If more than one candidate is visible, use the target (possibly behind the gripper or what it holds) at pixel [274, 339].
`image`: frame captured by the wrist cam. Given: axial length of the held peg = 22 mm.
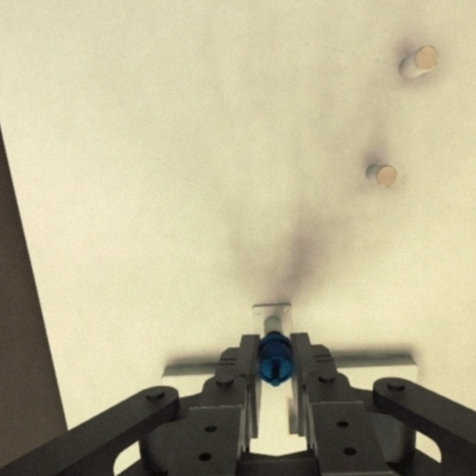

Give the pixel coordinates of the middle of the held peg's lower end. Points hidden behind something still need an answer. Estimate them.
[275, 347]

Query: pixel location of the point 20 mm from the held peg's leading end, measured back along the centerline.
[276, 379]

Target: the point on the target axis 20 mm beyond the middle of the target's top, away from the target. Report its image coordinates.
[276, 363]

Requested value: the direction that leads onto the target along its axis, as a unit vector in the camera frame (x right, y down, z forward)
[-0.04, -0.32, 0.95]

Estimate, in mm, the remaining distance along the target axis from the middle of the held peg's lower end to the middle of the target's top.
3 mm

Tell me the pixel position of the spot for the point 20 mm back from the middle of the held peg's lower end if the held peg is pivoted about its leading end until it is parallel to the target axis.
[277, 372]

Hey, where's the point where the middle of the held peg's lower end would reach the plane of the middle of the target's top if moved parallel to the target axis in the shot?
[275, 343]

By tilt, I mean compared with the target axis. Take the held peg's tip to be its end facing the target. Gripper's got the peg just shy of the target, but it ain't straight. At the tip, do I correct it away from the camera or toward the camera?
Away

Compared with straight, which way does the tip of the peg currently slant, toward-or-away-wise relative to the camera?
Toward the camera

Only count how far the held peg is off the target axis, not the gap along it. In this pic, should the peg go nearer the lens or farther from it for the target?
Nearer

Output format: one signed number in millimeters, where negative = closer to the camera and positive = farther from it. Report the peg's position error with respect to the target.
2

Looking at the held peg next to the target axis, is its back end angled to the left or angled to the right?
Left

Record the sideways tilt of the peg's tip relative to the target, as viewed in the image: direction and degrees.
Right, 2°
